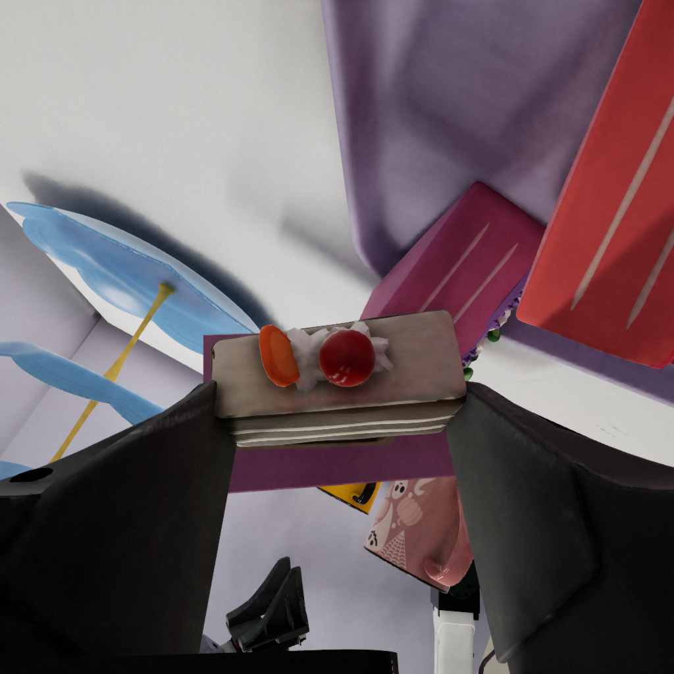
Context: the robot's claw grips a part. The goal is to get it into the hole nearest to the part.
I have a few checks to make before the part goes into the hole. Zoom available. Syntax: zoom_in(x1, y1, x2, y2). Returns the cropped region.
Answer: zoom_in(160, 220, 510, 570)
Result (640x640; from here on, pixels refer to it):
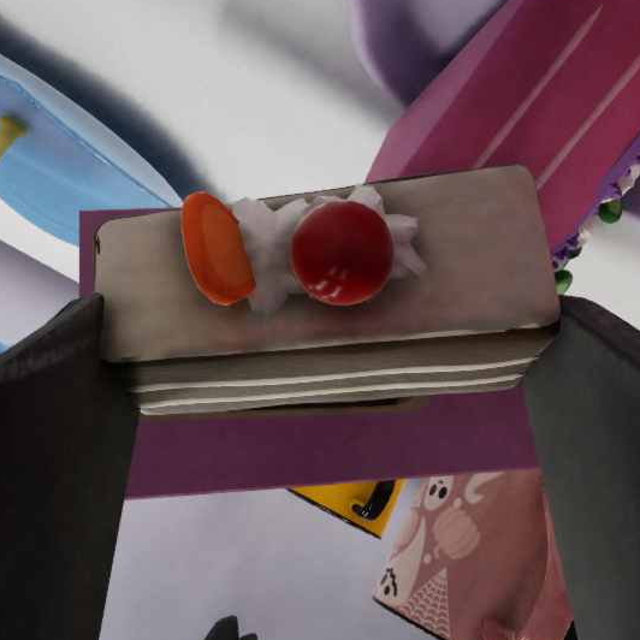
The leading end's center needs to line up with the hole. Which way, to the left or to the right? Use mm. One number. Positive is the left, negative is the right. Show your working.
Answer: Leading end at (321, 332), hole at (280, 354)
Gap along the axis ≈ 70.4 mm
Pushed straight in, it lands at (287, 372)
Its miss has a component of 7.7 px to the right
Scale that way ≈ 3.96 px/mm
Offset = 7.7 / 3.96 = 1.9 mm
=> 1.9
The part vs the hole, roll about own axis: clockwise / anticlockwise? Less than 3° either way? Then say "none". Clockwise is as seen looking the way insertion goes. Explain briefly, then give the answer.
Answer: Across its leading end, its midline runs from (138, 350) to (501, 316)
Matched to the hole, that would run from (138, 346) to (502, 319)
So it's rolled about 1° anticlockwise
=> none
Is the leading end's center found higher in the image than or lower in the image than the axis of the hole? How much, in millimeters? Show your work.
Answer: Leading end at (321, 332), hole at (280, 354)
Gap along the axis ≈ 70.4 mm
Pushed straight in, it lands at (287, 372)
Its miss has a component of 17.8 px toward the bottom of the picture
Scale that way ≈ 4.0 px/mm
Offset = 17.8 / 4.0 = 4.4 mm
=> 4.4 mm lower
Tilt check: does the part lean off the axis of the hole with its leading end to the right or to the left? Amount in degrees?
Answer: 7° right
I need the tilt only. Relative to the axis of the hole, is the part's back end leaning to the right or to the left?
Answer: Left
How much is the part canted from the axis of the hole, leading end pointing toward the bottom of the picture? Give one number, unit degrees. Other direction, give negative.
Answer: 8
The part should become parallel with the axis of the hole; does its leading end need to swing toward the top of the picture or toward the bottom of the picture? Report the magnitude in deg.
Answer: 8° up
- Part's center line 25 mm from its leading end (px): (322, 287)
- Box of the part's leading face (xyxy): [139, 250, 505, 415]
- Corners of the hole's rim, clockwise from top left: (143, 302), (404, 290), (415, 403), (145, 420)
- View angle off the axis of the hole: 8°
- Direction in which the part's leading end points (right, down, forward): [-0.01, 0.40, 0.92]
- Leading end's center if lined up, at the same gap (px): (311, 307)
